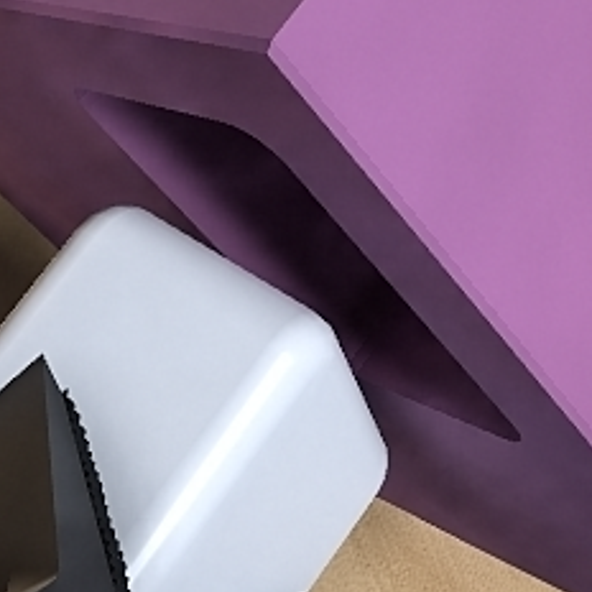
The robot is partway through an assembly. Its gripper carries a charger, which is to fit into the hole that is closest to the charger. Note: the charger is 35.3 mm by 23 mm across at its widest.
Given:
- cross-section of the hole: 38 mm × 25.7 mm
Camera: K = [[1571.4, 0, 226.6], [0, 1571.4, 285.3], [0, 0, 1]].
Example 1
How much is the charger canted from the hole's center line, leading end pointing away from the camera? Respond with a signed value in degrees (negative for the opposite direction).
0
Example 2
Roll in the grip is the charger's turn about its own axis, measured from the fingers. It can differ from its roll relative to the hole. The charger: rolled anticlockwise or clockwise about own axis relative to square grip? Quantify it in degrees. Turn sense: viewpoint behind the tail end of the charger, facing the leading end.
clockwise, 25 deg
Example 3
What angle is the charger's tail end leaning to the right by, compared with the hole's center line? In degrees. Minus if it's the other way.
0
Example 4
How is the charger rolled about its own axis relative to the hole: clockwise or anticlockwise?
clockwise
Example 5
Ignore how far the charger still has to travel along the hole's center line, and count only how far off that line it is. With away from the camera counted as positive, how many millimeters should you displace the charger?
-14.3 mm
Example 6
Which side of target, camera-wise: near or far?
Far.
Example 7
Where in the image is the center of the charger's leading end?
x=270, y=325
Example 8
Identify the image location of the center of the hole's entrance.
x=299, y=268
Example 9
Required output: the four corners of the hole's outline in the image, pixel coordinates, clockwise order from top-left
x=59, y=82, x=256, y=130, x=537, y=452, x=329, y=365
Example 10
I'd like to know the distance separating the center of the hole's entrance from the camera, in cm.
11.9 cm
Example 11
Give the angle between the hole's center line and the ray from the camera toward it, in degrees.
76 deg
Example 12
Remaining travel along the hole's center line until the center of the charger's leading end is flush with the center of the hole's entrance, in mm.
1.9 mm
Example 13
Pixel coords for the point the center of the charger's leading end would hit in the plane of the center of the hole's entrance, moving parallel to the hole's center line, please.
x=283, y=308
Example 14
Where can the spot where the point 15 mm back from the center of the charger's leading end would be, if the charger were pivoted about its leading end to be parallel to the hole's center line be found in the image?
x=163, y=468
